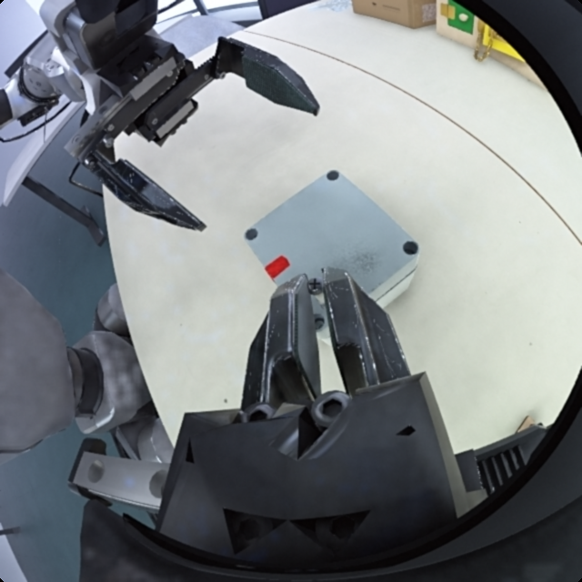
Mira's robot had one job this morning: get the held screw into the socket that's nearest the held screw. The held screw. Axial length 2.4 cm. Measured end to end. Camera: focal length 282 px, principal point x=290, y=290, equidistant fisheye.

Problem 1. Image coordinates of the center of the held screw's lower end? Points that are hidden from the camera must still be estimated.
x=326, y=306

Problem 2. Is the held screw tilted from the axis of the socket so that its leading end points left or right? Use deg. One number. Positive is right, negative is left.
1

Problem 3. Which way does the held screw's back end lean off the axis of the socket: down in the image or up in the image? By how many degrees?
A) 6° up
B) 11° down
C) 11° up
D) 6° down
A

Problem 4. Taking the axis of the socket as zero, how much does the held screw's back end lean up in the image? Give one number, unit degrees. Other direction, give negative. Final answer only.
6

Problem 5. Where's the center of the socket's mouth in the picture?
x=316, y=321

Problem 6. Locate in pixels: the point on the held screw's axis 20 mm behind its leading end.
x=316, y=288

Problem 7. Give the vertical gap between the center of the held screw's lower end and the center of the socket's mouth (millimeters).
16.3 mm

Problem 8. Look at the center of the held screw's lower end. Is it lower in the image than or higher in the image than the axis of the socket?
Higher

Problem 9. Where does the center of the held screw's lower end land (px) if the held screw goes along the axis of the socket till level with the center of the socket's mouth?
x=330, y=314
